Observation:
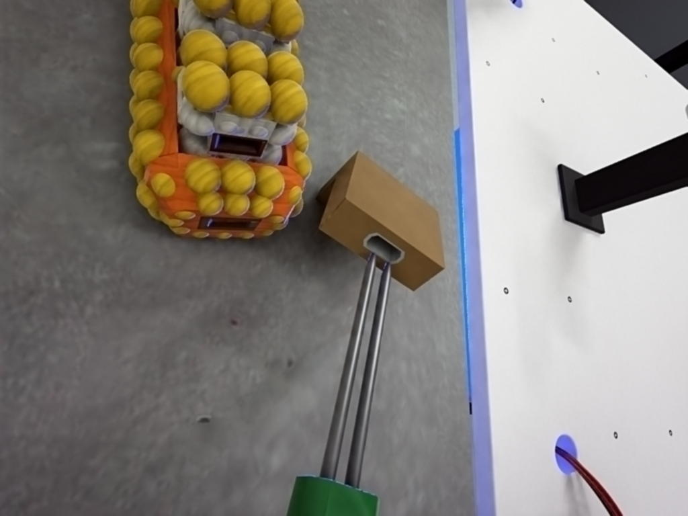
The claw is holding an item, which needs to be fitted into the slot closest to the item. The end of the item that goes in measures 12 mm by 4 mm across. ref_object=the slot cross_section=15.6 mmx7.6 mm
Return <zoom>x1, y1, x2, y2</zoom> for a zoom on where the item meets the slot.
<zoom>320, 200, 450, 330</zoom>
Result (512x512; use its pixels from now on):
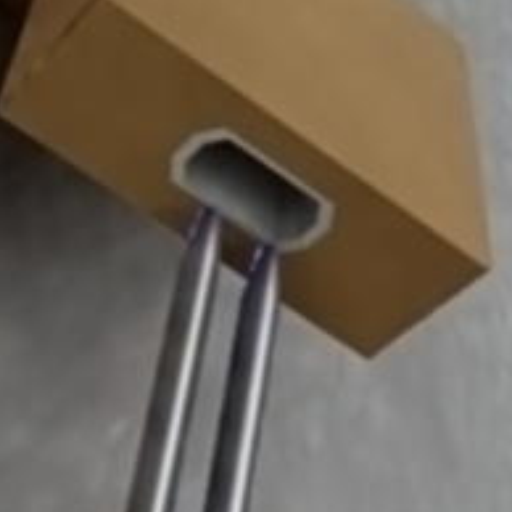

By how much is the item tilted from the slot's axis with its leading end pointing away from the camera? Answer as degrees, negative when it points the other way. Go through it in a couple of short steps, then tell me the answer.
If it were straight, the item would be seen about 40° from end-on
It's seen about 49° from end-on
Its rear end leans 49 - 40 = 9° further from the camera, so its leading end points nearer to the camera
=> -9

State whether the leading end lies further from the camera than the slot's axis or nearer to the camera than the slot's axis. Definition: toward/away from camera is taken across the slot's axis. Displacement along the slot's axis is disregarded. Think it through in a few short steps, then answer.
Leading end at (240, 229), slot at (252, 192)
Gap along the axis ≈ 1.3 mm
Pushed straight in, it lands at (241, 221)
Its miss has a component of 30.1 px further from the camera
Scale that way ≈ 7.35 px/mm
Offset = 30.1 / 7.35 = 4.1 mm
=> Further

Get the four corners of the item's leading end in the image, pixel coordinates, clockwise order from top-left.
(196, 210), (209, 200), (284, 247), (271, 257)

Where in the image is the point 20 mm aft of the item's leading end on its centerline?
(212, 382)

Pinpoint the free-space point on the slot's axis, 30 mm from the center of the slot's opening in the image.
(234, 400)

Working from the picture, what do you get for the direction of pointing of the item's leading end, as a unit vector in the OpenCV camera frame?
[0.21, -0.74, 0.64]
